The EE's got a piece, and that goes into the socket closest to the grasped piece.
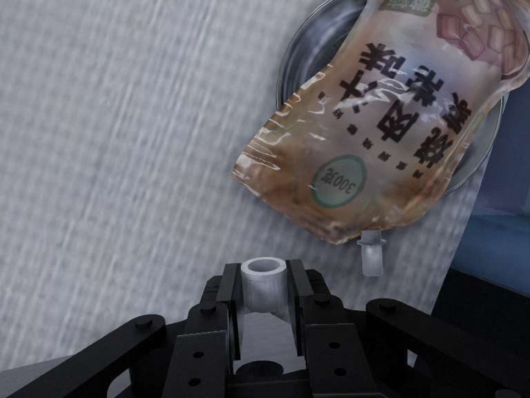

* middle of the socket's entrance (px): (259, 371)
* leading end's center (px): (266, 302)
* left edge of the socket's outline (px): (235, 373)
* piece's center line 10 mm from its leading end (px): (264, 280)
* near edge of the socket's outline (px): (260, 384)
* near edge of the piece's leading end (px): (267, 313)
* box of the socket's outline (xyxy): [235, 360, 283, 384]
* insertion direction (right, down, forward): [0.07, 1.00, 0.01]
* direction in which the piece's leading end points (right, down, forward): [0.05, 0.98, 0.21]
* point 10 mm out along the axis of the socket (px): (257, 347)
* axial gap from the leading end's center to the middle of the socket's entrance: 27.2 mm
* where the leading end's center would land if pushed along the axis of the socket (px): (270, 366)
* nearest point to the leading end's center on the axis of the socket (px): (254, 305)
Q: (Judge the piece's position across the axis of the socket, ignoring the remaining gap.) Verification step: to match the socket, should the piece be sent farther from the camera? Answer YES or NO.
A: NO
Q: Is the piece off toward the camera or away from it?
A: away
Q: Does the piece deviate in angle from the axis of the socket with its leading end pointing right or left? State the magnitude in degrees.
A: 1° left
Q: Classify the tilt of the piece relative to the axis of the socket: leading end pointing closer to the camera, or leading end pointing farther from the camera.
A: farther
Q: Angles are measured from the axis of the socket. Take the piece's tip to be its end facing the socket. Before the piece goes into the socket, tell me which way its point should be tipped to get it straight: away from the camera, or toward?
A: Toward
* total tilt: 12°
